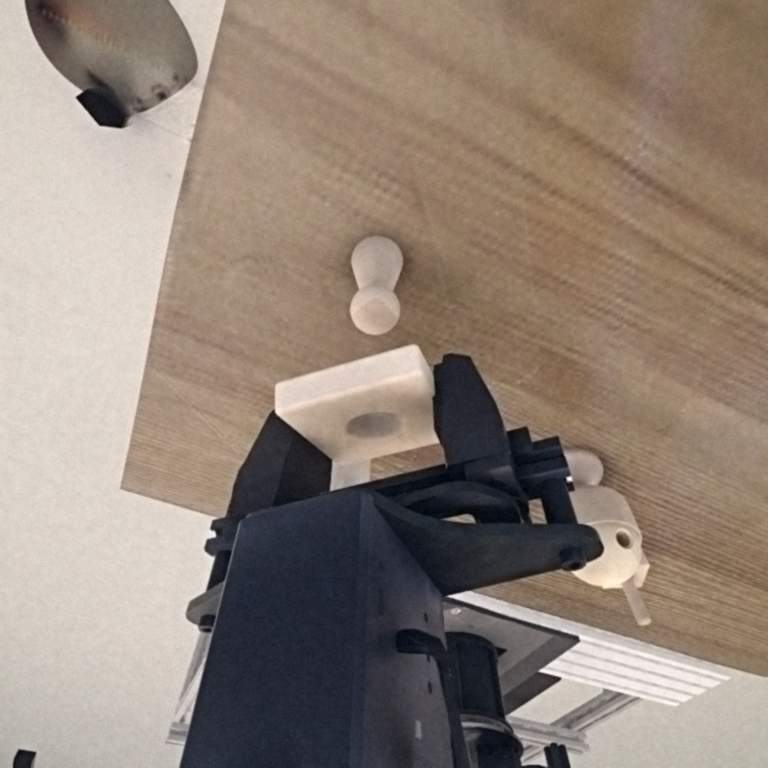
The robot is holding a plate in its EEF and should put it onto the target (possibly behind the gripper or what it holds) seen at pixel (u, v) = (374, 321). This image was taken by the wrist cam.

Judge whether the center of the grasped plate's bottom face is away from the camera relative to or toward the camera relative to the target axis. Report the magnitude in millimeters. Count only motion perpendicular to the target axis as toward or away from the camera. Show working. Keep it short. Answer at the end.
Leading end at (371, 398), target at (374, 321)
Gap along the axis ≈ 44.2 mm
Pushed straight on, it lands at (374, 329)
Its miss has a component of 7.8 px away from the camera
Scale that way ≈ 2.28 px/mm
Offset = 7.8 / 2.28 = 3.4 mm
Answer: away, 3.4 mm

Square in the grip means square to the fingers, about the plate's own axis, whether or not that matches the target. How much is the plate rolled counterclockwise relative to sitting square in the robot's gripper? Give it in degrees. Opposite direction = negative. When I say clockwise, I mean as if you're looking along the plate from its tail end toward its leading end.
-2

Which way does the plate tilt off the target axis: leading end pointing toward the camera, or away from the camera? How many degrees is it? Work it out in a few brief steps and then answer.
If it were straight, the plate would be seen about 37° from end-on
It's seen about 60° from end-on
Its tail end leans 60 - 37 = 23° away from the camera, so its leading end points toward the camera
Answer: toward, 23°

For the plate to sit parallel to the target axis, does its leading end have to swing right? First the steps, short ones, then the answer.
Leading end at (371, 398)
10 mm back along its center line: (374, 426)
If it were straight, that would be at (370, 418)
The difference has a component of 4.2 px right
At about 3.32 px/mm, that's 4.2 / 3.32 = 1.3 mm
Its tail end leans asin(1.3 / 10) = 7° that way, so its leading end points left
Answer: yes

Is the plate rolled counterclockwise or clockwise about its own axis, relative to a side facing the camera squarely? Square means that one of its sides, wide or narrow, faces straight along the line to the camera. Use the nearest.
counterclockwise

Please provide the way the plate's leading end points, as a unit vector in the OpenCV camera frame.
[-0.11, -0.85, 0.52]
